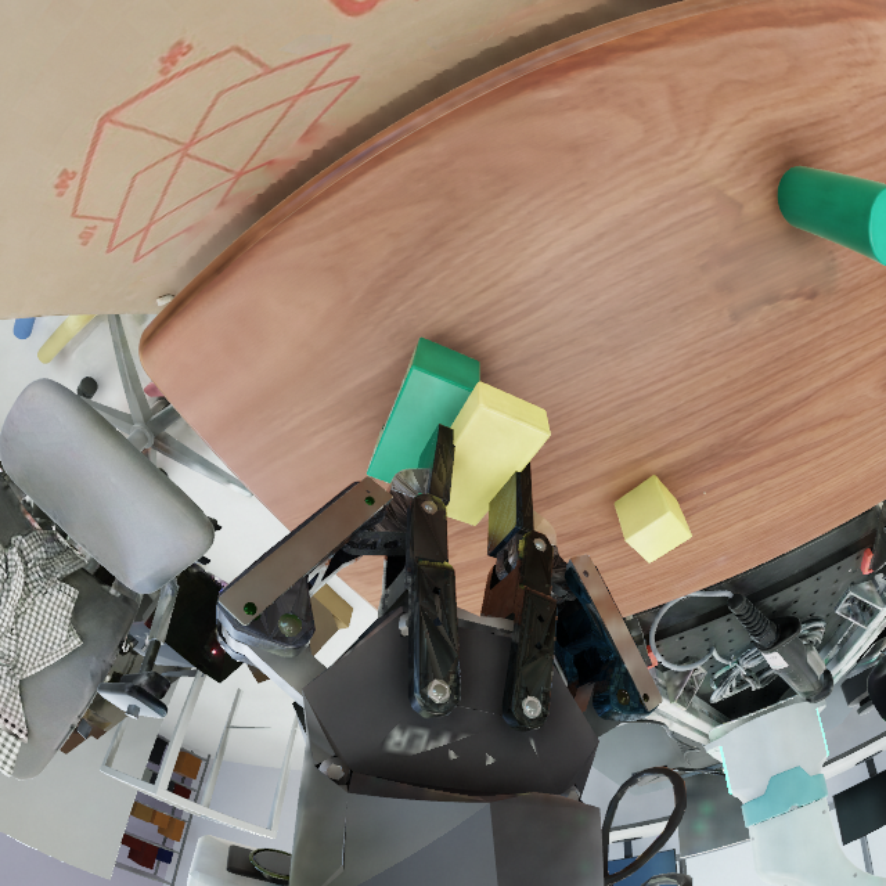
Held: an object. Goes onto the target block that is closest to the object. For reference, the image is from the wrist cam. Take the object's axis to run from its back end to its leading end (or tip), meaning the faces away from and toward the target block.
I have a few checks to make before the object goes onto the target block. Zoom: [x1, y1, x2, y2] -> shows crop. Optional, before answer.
[260, 190, 700, 630]
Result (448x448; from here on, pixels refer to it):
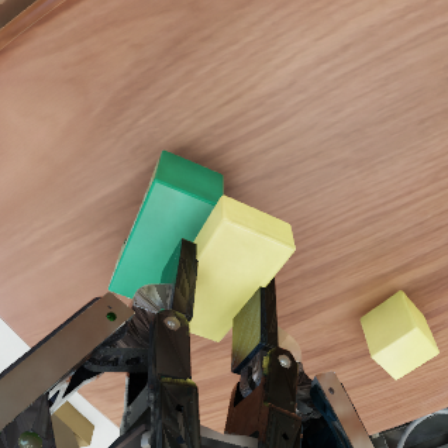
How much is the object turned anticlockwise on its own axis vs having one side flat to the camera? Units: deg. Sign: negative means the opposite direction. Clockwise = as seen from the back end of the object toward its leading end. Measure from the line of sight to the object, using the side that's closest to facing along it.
-25
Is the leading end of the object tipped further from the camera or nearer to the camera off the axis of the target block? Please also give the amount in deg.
7 degrees nearer
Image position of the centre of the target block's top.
(160, 252)
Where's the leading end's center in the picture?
(220, 262)
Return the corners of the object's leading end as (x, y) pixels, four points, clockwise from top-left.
(222, 192), (291, 223), (219, 317), (159, 296)
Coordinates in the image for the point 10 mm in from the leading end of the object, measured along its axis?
(219, 280)
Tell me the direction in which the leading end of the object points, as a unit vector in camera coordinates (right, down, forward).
[0.09, -0.67, 0.74]
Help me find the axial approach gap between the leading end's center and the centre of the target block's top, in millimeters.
5.4
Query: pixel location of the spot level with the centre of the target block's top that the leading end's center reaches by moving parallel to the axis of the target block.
(220, 255)
